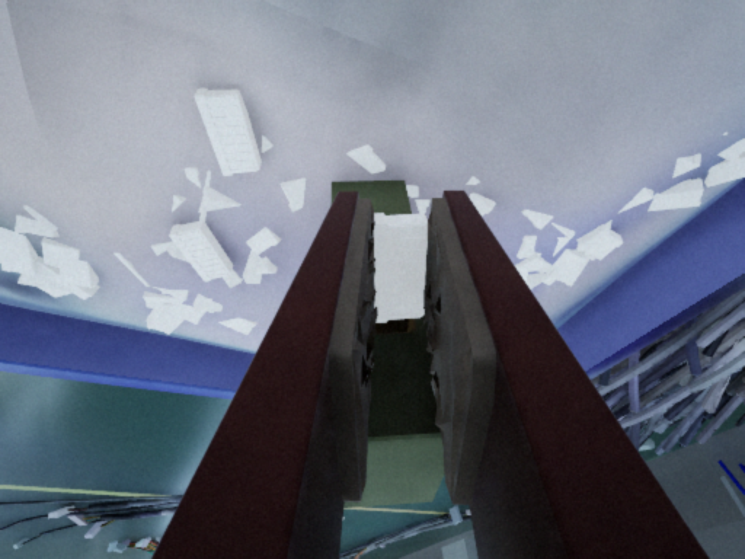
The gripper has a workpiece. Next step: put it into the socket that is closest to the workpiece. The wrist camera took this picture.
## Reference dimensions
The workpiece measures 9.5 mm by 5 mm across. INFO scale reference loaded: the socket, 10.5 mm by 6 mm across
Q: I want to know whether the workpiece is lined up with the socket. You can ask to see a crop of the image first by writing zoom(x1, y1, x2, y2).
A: zoom(280, 180, 470, 370)
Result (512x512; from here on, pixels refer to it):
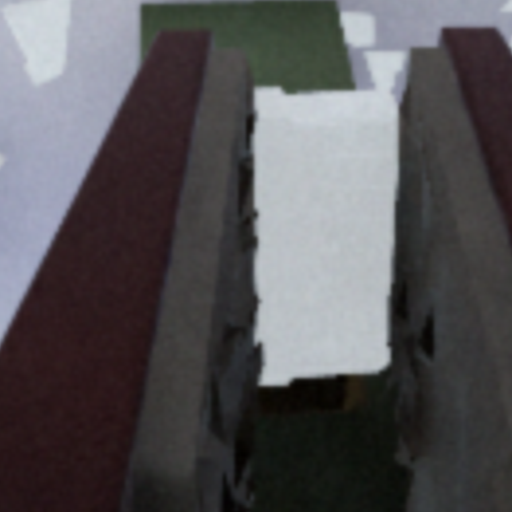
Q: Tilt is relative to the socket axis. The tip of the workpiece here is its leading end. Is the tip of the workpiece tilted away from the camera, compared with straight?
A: No
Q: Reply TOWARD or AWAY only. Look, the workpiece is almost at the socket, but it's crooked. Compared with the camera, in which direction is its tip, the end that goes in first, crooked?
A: TOWARD
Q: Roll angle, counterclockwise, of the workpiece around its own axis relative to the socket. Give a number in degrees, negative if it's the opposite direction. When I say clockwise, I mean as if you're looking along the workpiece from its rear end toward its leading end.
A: 1
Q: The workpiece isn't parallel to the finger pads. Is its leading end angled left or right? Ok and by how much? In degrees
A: 0°
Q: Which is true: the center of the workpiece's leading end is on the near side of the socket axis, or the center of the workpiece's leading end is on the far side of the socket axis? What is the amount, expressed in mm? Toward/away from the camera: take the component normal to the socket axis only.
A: far side, 0.8 mm
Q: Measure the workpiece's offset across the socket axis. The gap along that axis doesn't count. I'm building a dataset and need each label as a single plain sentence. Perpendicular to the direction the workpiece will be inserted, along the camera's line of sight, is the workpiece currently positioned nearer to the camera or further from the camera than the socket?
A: It is positioned further from the camera.
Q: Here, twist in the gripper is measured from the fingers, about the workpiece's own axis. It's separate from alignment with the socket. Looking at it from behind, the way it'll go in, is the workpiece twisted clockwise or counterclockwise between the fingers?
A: counterclockwise
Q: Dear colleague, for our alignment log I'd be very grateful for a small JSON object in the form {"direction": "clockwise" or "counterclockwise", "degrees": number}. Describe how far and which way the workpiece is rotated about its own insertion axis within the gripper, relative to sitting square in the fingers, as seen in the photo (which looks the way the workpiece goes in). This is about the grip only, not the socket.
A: {"direction": "counterclockwise", "degrees": 7}
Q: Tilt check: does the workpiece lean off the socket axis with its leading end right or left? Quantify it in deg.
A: right, 4°
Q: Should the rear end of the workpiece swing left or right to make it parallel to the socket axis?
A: right
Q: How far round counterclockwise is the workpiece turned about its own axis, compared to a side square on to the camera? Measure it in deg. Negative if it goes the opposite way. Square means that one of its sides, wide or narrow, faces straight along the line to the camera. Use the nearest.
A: 9
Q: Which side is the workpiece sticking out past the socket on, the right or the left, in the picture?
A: right
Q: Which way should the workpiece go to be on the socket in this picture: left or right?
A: left
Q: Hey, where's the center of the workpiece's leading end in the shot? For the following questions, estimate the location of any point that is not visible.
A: (320, 362)
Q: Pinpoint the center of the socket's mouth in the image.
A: (287, 379)
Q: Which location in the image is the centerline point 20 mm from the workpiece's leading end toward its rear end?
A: (324, 105)
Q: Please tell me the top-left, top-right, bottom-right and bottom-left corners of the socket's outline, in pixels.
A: (213, 350), (352, 344), (363, 409), (217, 415)
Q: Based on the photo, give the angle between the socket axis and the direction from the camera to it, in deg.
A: 38°
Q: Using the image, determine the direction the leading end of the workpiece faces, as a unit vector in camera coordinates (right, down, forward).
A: [0.02, 0.85, 0.52]
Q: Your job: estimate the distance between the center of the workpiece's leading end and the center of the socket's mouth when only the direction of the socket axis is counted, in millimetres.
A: 1.2 mm
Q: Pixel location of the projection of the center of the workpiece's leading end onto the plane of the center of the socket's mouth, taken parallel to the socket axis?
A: (319, 373)
